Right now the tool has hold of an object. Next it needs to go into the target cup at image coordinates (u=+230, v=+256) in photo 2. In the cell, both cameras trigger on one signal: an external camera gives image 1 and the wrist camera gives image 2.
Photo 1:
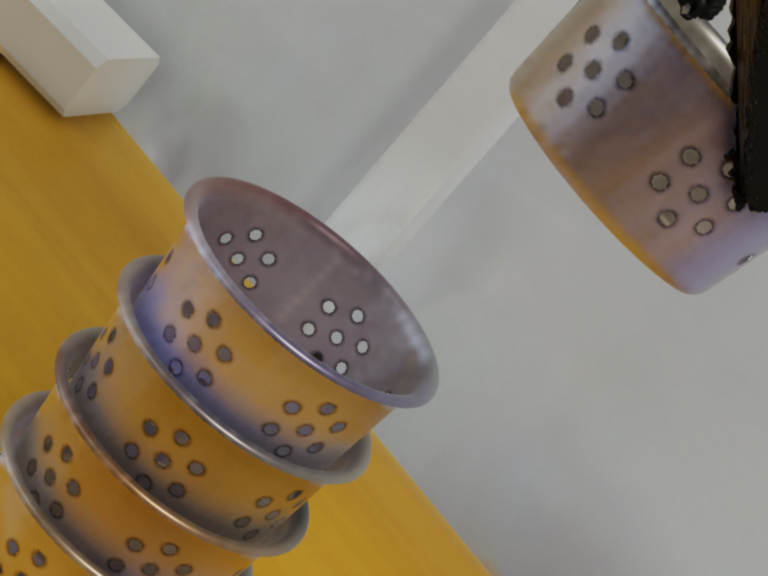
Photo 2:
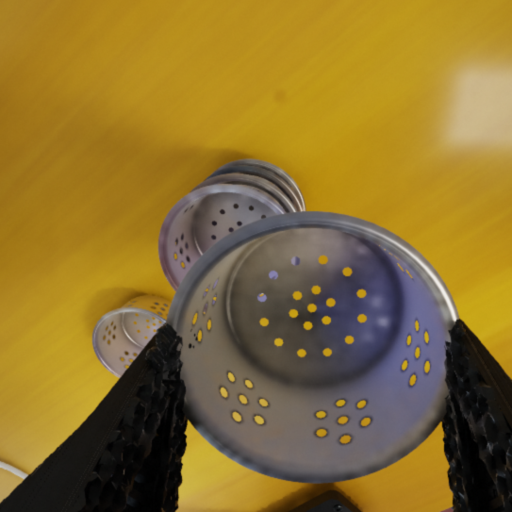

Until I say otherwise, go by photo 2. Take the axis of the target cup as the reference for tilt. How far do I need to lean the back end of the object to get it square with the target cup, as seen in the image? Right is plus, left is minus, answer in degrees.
2°

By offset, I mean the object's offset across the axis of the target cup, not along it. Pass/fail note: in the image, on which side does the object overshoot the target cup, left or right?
Right

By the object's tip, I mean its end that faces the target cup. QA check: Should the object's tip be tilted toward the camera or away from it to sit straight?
The tip should be tilted 8° toward the camera.

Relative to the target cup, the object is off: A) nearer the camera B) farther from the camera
A

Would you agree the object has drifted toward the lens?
Yes
